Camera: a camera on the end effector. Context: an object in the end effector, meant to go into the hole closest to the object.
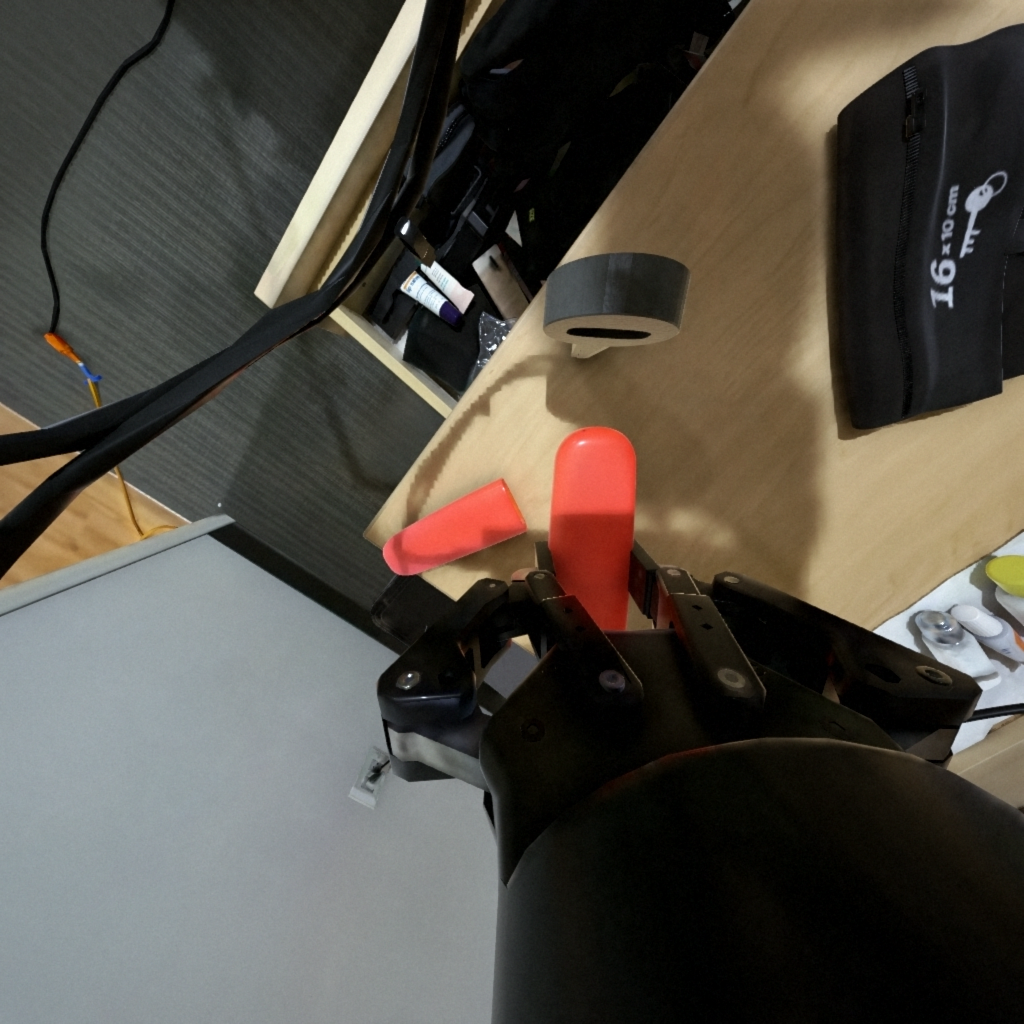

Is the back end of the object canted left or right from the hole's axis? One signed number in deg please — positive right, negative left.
+5

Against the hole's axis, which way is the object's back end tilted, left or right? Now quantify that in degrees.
5 degrees right

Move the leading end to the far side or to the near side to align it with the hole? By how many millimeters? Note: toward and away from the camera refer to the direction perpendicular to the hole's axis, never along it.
12 mm to the far side

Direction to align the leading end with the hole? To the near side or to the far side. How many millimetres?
12 mm to the far side

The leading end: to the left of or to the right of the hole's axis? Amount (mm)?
1 mm right
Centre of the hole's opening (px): [607, 333]
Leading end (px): [595, 426]
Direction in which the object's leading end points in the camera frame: [-0.01, -0.96, -0.29]
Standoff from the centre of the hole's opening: 39 mm
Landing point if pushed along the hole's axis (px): [610, 326]
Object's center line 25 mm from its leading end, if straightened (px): [588, 482]
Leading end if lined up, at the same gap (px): [594, 425]
